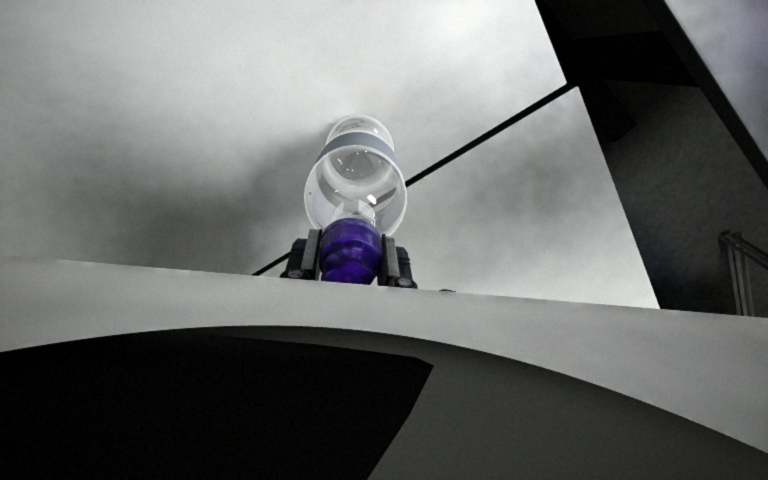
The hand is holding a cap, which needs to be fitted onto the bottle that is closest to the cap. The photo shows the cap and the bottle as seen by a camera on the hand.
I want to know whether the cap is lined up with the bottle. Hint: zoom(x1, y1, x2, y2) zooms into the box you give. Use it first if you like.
zoom(280, 170, 420, 310)
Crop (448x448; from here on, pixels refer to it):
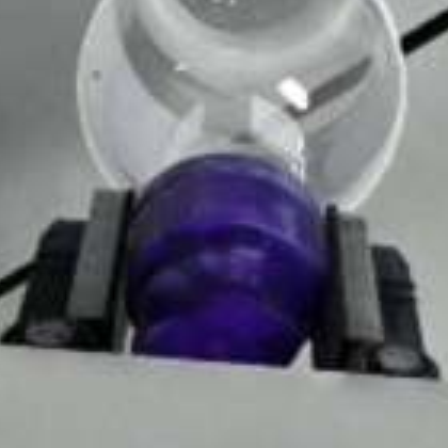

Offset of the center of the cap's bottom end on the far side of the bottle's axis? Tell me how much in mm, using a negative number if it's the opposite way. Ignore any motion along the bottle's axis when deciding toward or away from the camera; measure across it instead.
-4.4

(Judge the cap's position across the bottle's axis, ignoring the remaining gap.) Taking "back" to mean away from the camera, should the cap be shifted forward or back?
back

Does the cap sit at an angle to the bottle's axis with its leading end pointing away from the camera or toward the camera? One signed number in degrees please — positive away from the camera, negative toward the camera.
-12

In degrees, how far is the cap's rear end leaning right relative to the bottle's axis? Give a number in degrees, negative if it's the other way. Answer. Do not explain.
1

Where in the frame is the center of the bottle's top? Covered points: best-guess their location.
(232, 196)

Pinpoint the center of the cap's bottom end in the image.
(228, 235)

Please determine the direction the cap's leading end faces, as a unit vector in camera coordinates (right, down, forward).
[-0.03, -0.60, 0.80]

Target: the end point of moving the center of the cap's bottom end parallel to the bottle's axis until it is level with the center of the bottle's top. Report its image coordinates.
(233, 174)

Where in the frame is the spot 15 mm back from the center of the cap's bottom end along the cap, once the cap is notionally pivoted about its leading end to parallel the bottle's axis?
(224, 278)
